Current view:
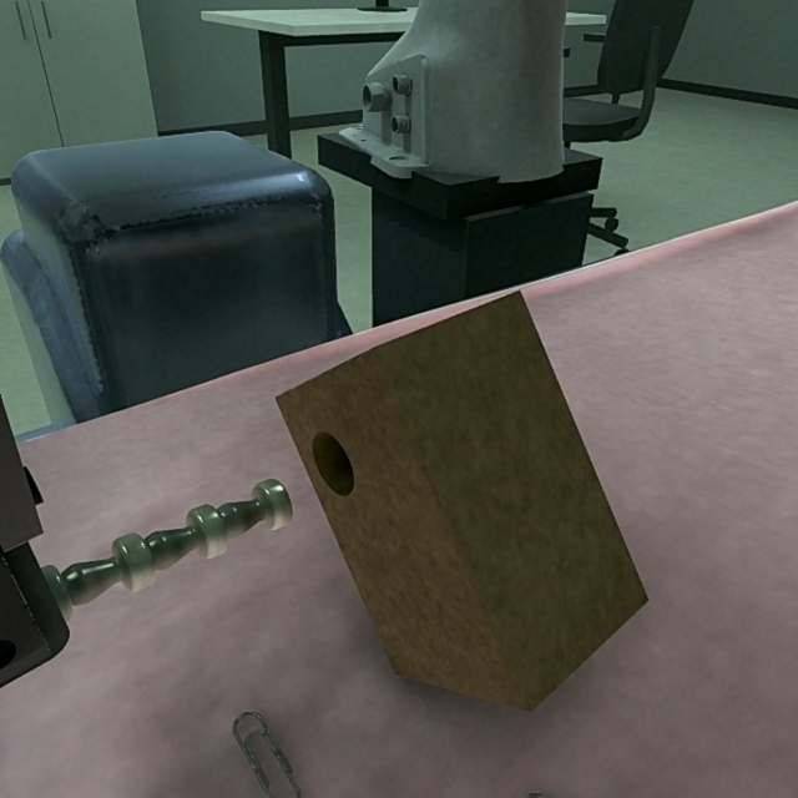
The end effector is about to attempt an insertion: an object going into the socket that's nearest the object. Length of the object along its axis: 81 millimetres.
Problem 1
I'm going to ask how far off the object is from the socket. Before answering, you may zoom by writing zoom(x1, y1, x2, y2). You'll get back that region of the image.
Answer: zoom(60, 380, 420, 740)
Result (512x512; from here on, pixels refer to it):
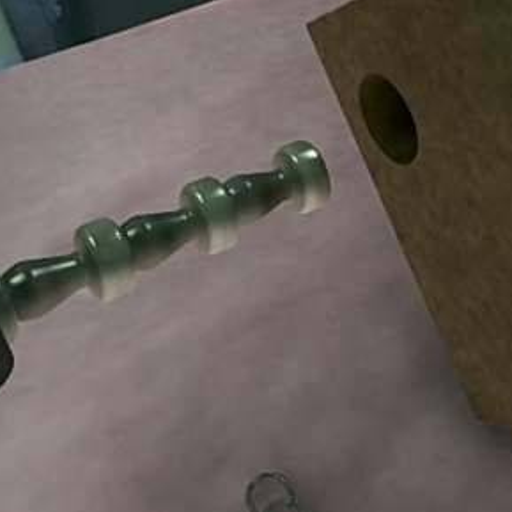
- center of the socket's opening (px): [387, 119]
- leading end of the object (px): [314, 171]
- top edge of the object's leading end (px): [301, 138]
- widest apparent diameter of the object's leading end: 70 px
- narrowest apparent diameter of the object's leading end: 30 px
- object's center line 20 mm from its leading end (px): [202, 217]
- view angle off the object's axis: 65 degrees
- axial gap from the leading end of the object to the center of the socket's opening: 16 mm
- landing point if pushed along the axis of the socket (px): [390, 132]
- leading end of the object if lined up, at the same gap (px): [311, 157]
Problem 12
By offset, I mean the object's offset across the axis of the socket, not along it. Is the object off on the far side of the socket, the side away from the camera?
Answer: Yes
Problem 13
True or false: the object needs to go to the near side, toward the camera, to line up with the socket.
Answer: True
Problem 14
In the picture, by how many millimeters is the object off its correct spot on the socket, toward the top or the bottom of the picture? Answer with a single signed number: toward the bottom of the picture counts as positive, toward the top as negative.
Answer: +2 mm
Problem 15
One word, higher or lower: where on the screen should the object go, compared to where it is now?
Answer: higher
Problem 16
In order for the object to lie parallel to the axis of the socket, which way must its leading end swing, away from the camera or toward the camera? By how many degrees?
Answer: 3 degrees toward
